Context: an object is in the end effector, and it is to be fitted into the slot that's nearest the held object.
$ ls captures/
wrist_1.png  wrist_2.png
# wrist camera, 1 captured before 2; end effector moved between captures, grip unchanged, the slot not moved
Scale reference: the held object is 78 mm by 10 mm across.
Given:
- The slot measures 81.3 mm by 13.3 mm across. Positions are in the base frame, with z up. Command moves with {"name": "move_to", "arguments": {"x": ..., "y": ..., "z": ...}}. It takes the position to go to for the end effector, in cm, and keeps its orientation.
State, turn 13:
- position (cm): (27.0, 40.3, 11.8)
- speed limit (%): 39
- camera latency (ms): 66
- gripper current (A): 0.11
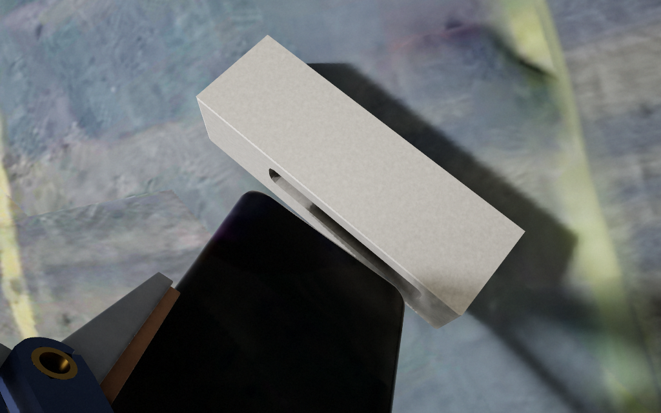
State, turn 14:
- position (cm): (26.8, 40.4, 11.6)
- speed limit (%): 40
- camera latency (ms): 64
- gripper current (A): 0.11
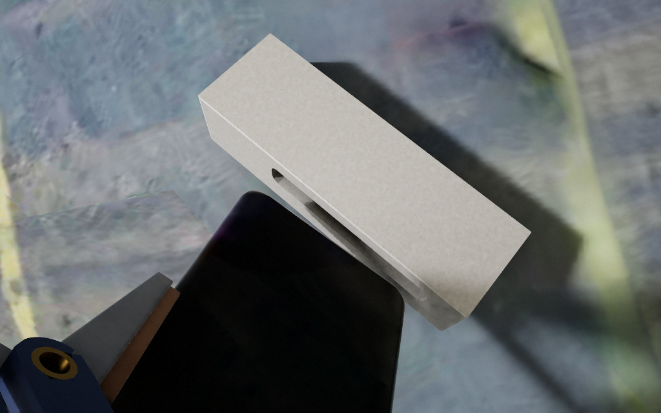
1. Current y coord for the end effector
40.4
